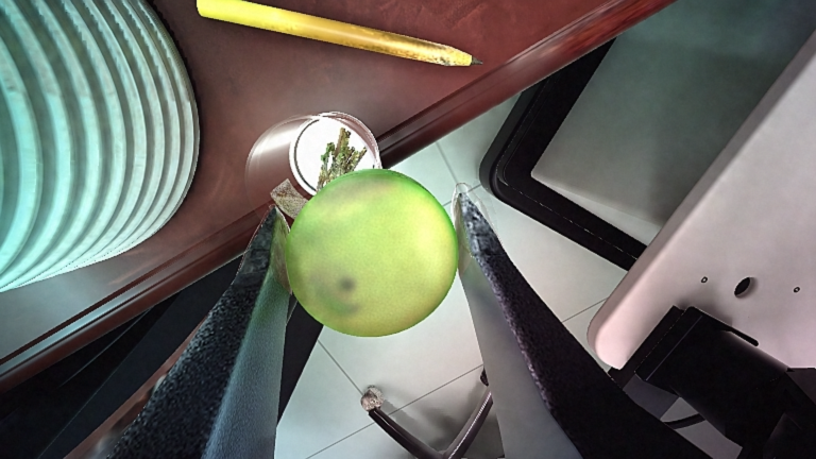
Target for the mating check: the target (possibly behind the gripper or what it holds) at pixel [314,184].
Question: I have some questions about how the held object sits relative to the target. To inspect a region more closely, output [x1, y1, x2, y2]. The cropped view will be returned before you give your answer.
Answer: [150, 0, 600, 450]
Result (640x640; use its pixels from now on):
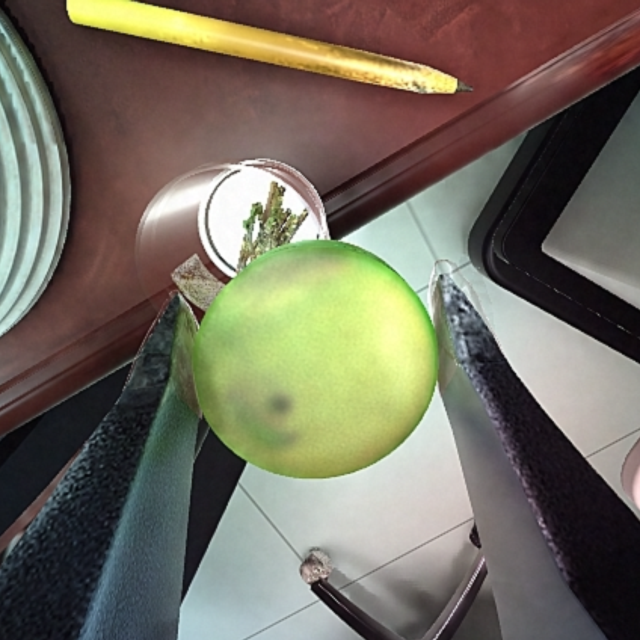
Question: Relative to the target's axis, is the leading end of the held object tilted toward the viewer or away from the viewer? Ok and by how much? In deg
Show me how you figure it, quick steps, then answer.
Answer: Leading end at [319, 345]
10 mm back along its center line: [320, 359]
If it were straight, that would be at [320, 362]
The difference has a component of 2.7 px toward the viewer
At about 4.29 px/mm, that's 2.7 / 4.29 = 0.6 mm
Its back end leans asin(0.6 / 10) = 3° that way, so its leading end points away from the viewer
=> 3° away
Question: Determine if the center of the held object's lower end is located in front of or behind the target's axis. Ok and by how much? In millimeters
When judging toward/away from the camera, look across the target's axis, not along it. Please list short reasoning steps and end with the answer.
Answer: Leading end at [319, 345], target at [233, 262]
Gap along the axis ≈ 10.5 mm
Pushed straight on, it lands at [318, 330]
Its miss has a component of 50.8 px away from the viewer
Scale that way ≈ 3.88 px/mm
Offset = 50.8 / 3.88 = 13.1 mm
=> 13.1 mm behind
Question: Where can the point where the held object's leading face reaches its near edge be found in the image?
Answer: [342, 241]
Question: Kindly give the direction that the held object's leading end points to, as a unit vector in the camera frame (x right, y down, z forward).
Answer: [-0.12, -0.26, 0.96]
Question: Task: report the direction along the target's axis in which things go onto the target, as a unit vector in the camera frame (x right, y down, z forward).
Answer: [-0.12, -0.33, 0.94]
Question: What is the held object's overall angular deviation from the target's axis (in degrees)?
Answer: 4
